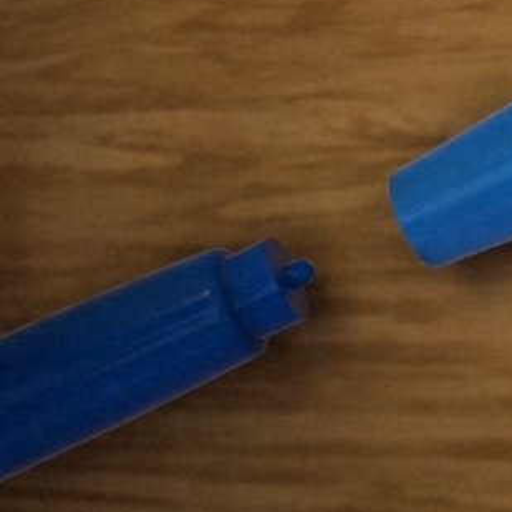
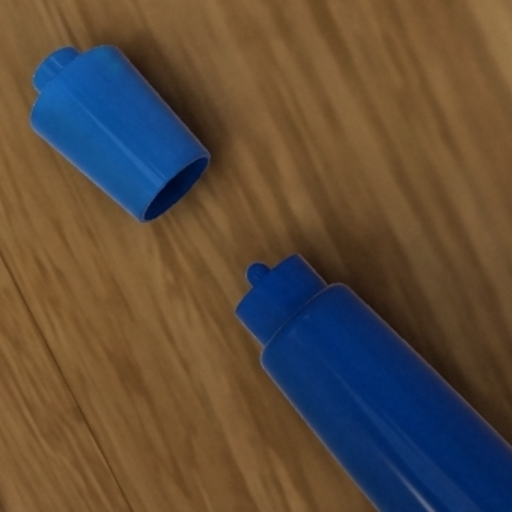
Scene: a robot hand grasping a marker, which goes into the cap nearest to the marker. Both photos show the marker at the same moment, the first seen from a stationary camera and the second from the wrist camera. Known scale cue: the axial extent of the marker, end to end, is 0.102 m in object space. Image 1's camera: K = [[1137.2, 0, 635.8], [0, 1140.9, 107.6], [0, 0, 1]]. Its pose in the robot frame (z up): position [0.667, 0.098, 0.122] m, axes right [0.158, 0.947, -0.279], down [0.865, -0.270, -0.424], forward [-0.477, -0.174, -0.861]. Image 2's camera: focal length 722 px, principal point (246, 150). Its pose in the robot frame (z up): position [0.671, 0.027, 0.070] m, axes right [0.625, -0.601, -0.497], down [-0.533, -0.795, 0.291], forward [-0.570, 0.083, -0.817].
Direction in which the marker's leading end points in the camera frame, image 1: [0.91, -0.41, 0.07]
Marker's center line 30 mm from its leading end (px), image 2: (404, 434)
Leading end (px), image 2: (250, 265)
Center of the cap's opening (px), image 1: (414, 220)
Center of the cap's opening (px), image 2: (176, 188)
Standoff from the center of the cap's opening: 16 mm
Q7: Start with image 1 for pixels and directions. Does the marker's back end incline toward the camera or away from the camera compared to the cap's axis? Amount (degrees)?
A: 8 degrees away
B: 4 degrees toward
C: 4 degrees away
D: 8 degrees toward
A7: D
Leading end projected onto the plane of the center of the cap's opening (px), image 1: (413, 218)
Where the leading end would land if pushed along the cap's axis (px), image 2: (175, 190)
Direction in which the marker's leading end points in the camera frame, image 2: [-0.66, -0.67, 0.33]
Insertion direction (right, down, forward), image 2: [-0.71, -0.68, 0.19]
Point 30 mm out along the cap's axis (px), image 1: (223, 312)
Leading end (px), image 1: (313, 266)
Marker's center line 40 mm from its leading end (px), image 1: (39, 390)
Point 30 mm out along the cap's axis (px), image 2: (325, 337)
